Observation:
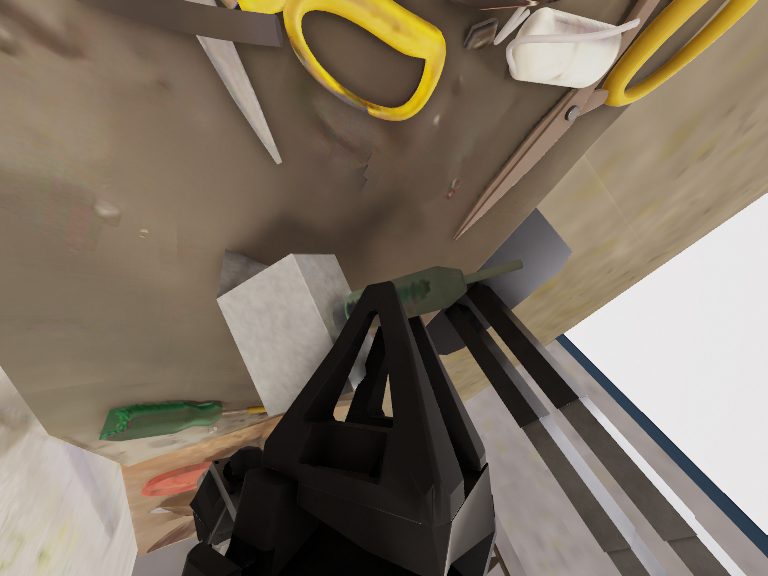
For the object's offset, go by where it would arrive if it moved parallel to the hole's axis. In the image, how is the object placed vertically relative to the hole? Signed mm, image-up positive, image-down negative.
+3.0 mm

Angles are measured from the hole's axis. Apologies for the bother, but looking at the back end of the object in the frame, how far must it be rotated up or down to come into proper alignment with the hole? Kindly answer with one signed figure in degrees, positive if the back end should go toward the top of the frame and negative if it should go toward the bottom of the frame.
+6°

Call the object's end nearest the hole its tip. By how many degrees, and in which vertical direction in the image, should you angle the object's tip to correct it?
6° down

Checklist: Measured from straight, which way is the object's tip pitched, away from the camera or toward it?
The tip is pitched 5° away from the camera.

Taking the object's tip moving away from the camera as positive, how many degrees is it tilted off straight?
5°

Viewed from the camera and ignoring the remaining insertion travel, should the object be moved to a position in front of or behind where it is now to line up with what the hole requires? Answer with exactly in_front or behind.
in_front
